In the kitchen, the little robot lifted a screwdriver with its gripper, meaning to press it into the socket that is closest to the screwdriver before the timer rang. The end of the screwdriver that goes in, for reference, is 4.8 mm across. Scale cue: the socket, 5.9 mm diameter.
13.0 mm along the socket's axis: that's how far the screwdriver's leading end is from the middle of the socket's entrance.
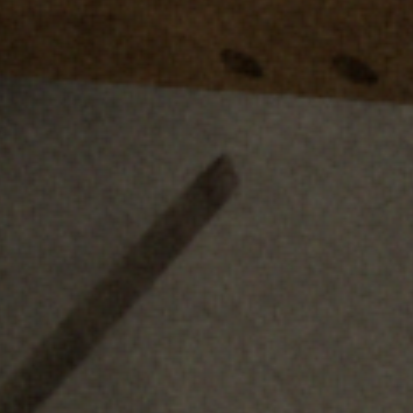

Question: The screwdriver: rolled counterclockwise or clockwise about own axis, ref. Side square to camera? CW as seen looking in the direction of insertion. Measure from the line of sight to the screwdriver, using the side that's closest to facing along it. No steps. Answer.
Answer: clockwise
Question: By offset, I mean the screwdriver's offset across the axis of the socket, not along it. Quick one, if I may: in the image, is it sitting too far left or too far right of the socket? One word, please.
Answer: right
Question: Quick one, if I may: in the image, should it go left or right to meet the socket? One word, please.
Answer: left
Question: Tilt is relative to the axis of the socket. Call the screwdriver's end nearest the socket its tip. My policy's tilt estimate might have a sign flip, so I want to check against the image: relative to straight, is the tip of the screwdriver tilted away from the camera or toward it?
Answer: The tip is tilted away from the camera.
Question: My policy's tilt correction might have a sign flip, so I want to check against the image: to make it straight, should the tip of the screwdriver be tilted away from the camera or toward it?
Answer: The tip should be tilted toward the camera.
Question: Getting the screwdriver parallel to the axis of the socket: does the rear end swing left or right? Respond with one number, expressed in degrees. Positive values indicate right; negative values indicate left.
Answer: 12
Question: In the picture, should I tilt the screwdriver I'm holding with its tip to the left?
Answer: Yes
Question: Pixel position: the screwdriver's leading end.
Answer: (231, 167)
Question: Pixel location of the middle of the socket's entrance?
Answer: (240, 64)
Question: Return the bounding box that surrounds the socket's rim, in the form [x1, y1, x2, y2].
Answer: [219, 49, 262, 78]
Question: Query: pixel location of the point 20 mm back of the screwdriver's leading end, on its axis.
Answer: (130, 277)
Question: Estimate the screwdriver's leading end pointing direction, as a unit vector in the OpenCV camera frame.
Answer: [0.59, -0.62, 0.52]
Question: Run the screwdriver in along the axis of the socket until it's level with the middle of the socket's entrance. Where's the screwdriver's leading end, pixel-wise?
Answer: (280, 79)
